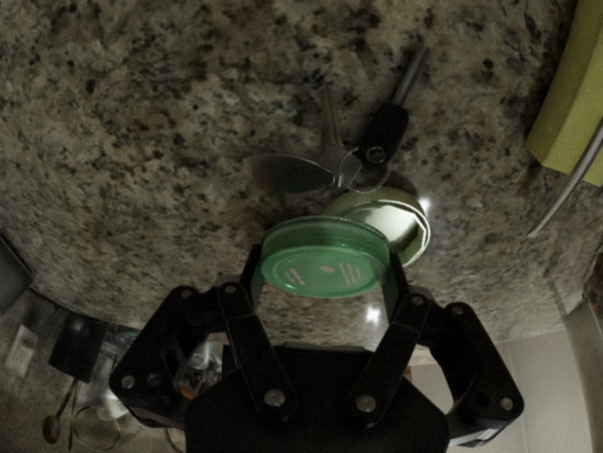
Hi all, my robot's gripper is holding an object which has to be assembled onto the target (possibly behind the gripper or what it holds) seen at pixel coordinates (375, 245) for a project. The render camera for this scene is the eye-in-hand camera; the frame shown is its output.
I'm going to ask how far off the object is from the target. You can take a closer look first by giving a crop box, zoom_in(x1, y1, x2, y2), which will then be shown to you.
zoom_in(120, 60, 470, 410)
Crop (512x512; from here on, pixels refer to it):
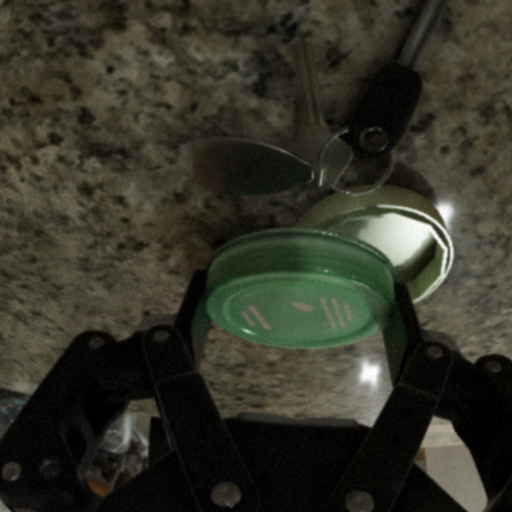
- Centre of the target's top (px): (372, 271)
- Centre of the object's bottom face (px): (300, 282)
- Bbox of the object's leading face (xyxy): [205, 226, 396, 320]
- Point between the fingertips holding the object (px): (299, 286)
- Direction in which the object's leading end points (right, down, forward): [0.08, -0.83, 0.55]
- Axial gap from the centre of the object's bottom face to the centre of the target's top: 8.4 mm
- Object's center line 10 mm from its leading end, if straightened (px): (300, 304)
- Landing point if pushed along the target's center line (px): (300, 266)

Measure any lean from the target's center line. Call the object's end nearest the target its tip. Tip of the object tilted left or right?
Right

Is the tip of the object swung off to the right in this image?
Yes.

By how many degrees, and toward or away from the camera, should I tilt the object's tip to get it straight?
10.0 degrees, away from the camera.

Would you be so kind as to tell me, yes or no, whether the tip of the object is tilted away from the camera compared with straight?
No

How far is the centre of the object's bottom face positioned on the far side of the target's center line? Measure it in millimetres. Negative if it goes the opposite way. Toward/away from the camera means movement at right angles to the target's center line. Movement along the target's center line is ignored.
-7.2

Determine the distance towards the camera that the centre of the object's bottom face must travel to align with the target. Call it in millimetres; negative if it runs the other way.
-7.2
